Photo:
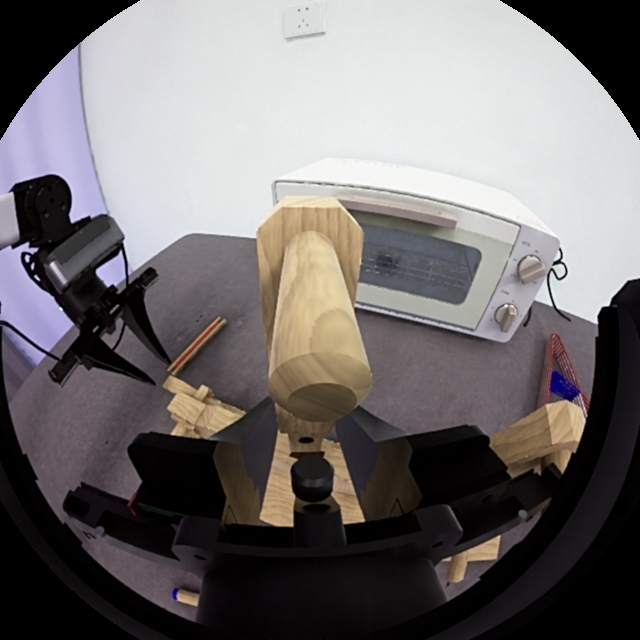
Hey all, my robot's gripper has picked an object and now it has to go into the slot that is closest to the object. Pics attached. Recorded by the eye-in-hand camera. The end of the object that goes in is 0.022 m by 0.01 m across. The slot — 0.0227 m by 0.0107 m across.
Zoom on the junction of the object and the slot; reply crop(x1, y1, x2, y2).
crop(260, 350, 370, 460)
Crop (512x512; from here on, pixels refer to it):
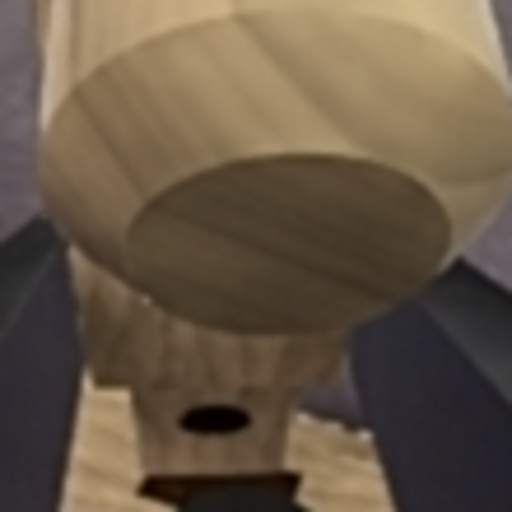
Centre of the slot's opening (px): (219, 485)
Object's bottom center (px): (213, 446)
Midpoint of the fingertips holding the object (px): (213, 238)
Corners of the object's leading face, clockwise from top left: (139, 417), (285, 415), (290, 473), (139, 476)
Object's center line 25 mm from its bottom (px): (214, 368)
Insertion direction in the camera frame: [0.01, 0.72, 0.69]

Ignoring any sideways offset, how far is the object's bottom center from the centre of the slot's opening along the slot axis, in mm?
Unclear from this far: roughly 0 to 21 mm. A closer look would help.
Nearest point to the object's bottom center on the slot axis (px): (214, 463)
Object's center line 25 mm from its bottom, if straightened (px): (202, 390)
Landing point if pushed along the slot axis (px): (218, 469)

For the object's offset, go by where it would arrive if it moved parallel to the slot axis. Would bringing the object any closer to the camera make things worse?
No

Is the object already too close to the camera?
No

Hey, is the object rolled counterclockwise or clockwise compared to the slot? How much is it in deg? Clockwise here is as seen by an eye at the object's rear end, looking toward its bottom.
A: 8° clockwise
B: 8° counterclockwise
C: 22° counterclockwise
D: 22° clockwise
C

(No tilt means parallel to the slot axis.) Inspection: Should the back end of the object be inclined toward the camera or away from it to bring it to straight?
The back end should be inclined 7° toward the camera.

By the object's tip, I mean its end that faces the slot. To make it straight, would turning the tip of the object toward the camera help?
No

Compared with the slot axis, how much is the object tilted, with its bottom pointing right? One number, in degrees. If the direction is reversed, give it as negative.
-5

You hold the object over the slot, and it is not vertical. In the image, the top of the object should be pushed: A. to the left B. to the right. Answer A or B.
A
